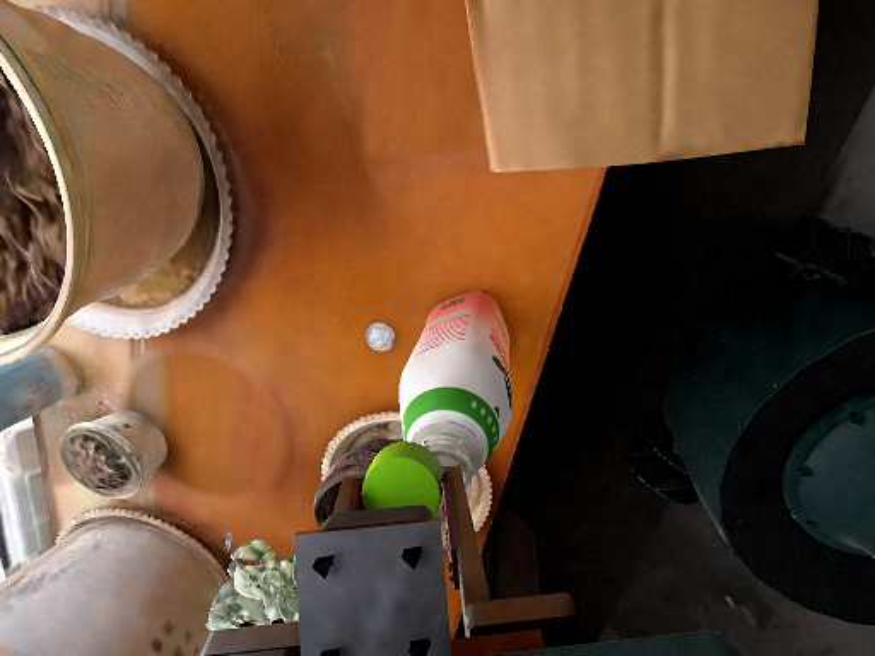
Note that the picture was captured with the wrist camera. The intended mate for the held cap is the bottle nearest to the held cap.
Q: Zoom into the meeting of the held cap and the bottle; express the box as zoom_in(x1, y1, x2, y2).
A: zoom_in(320, 380, 520, 580)
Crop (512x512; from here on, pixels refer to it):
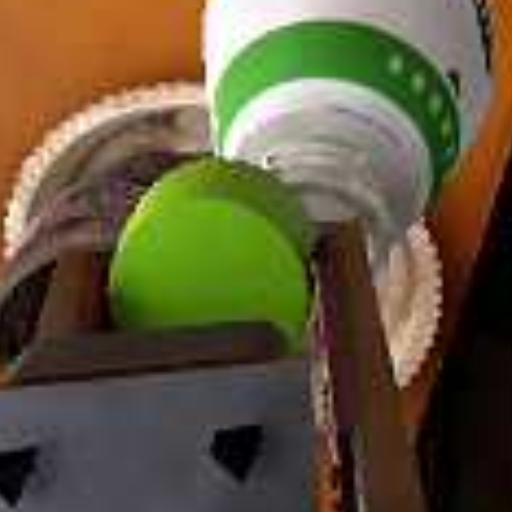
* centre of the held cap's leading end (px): (223, 251)

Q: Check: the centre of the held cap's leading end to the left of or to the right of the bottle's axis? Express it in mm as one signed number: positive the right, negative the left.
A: -14.1

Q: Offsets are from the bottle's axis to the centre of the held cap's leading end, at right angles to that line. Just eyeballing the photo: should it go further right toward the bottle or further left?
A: It should go further right.
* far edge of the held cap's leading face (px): (201, 342)
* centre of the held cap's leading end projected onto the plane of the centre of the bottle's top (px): (232, 218)

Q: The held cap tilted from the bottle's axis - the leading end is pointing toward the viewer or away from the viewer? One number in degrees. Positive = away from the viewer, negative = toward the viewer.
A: 17

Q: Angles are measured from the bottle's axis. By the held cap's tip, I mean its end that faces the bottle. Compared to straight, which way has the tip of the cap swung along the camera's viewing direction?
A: Away from the camera
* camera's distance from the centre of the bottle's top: 20.1 cm
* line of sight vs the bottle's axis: 40°
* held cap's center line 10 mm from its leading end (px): (214, 277)

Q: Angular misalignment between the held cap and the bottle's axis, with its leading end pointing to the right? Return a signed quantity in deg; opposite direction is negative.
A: 0
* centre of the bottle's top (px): (312, 244)
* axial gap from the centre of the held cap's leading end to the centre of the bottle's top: 8.3 mm
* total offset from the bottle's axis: 14.1 mm
